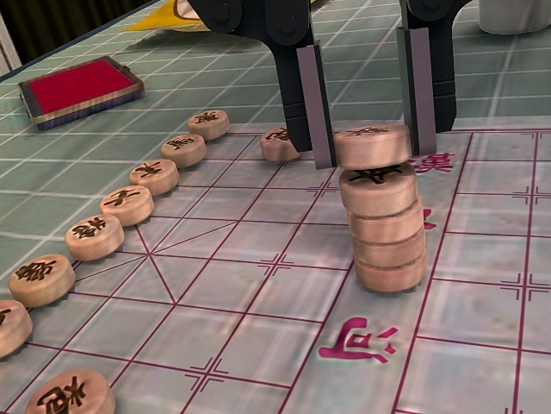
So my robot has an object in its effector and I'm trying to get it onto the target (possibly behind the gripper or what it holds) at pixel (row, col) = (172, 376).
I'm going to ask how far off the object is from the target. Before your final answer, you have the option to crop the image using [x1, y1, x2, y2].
[290, 110, 430, 250]
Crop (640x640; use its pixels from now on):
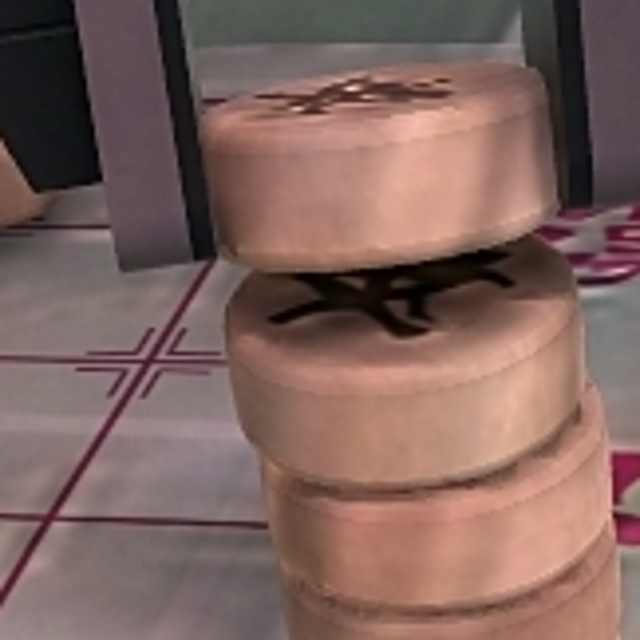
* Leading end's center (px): [384, 233]
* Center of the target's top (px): [395, 286]
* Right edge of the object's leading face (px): [566, 210]
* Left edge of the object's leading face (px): [207, 255]
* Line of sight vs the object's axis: 78°
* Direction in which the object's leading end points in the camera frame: [0.16, 0.96, 0.25]
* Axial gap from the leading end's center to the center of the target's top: 4.4 mm
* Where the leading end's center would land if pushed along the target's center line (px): [391, 287]
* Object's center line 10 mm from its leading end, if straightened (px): [368, 103]
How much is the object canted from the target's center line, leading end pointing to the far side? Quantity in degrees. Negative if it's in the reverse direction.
-15
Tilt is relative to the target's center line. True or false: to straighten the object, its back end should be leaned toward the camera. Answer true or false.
true
